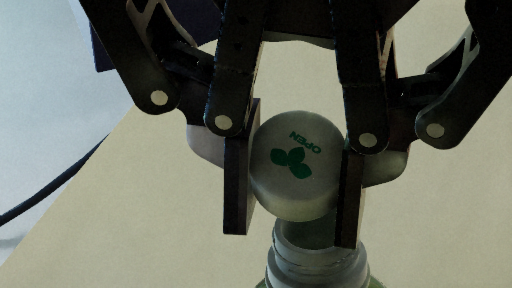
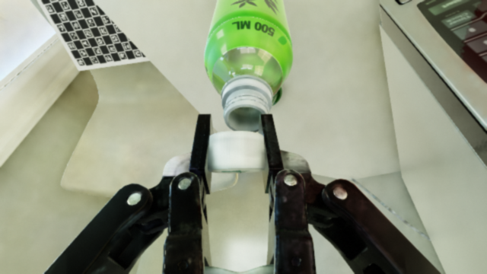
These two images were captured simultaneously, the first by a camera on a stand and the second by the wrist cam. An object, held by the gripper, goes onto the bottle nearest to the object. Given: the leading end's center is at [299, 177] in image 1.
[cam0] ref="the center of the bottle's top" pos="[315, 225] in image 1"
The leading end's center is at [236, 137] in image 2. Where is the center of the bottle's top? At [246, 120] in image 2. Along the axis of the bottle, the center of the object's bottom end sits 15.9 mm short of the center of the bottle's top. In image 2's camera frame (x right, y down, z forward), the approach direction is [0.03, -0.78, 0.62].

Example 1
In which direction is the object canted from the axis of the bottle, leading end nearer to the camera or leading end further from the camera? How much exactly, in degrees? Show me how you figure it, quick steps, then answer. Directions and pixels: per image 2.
Leading end at [236, 137]
10 mm back along its center line: [236, 156]
If it were straight, that would be at [235, 153]
The difference has a component of 4.6 px further from the camera
At about 1.11 px/mm, that's 4.6 / 1.11 = 4.1 mm
Its back end leans asin(4.1 / 10) = 24° that way, so its leading end points nearer to the camera
So: Nearer, 24 degrees
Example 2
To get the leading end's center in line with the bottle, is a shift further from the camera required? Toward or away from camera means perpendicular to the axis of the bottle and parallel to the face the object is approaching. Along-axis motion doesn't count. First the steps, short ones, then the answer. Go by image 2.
Image 2: leading end at [236, 137], bottle at [246, 120]
Image 1: leading end at [299, 177], bottle at [315, 225]
Let g be the gap along the axis, d the offset away from image 2's camera, and s the offset to the right in image 2
s ≈ -4.9 mm
In image 2 it looks 9.2 mm out along the axis: 0.74 g + 0.68 d + 0.02 s = 9.2
In image 1 it looks 14.8 mm out along the axis: 0.73 g - 0.67 d - 0.15 s = 14.8
Solving: g = 15.9 mm, d = -3.6 mm
So: Yes
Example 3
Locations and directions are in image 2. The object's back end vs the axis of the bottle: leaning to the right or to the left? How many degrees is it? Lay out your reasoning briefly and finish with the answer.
Leading end at [236, 137]
10 mm back along its center line: [236, 156]
If it were straight, that would be at [235, 153]
The difference has a component of 1.4 px to the right
At about 2.01 px/mm, that's 1.4 / 2.01 = 0.7 mm
Its back end leans asin(0.7 / 10) = 4° that way, so its leading end points to the left
So: Right, 4 degrees
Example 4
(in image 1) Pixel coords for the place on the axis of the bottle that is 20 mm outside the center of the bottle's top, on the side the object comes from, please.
[313, 176]
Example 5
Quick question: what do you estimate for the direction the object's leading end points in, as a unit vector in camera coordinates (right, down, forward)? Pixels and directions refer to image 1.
[0.06, 0.40, 0.91]
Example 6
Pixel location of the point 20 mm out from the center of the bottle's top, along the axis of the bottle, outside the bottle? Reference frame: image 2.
[245, 148]
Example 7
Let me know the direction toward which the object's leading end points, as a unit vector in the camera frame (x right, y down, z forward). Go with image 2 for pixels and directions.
[-0.02, -0.97, 0.23]
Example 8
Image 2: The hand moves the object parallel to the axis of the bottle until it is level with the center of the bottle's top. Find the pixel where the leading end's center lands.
[237, 115]
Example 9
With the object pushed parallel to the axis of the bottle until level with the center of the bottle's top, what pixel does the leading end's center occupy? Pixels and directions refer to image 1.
[302, 215]
